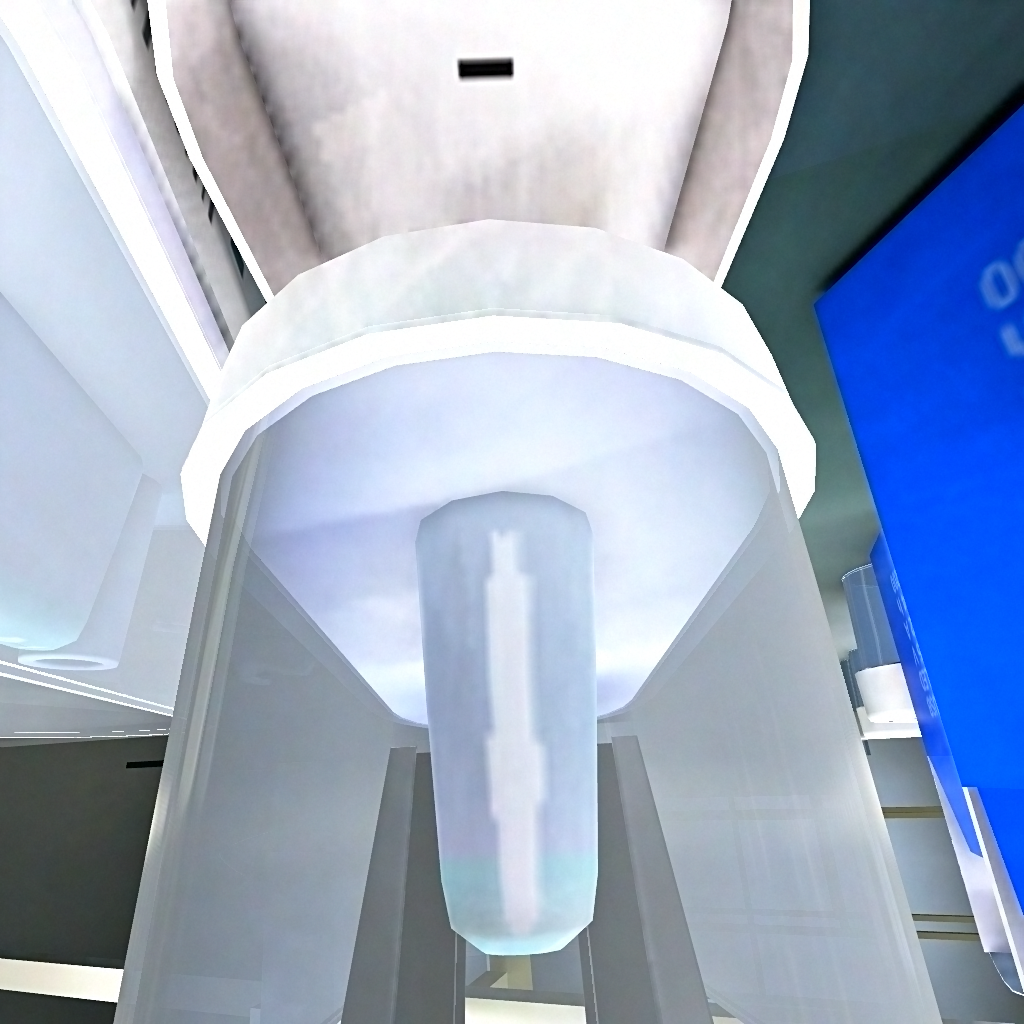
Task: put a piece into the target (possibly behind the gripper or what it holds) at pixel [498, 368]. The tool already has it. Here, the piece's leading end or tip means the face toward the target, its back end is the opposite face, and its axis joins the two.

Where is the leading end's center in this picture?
(507, 586)
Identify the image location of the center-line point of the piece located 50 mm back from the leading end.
(518, 845)
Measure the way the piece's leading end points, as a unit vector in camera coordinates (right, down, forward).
[-0.05, -0.86, 0.50]
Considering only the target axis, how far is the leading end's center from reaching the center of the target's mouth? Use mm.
42 mm
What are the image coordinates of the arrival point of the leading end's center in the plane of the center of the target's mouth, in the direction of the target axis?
(501, 423)
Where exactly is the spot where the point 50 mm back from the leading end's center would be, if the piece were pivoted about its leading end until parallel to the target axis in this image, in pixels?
(515, 843)
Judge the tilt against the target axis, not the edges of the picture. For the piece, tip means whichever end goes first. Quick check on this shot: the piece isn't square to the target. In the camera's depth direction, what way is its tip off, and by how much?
Away from the camera, 7°
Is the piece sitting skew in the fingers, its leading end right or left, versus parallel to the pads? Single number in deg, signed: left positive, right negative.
0
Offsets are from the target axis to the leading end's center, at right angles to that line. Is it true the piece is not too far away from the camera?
No
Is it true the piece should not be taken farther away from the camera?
Yes
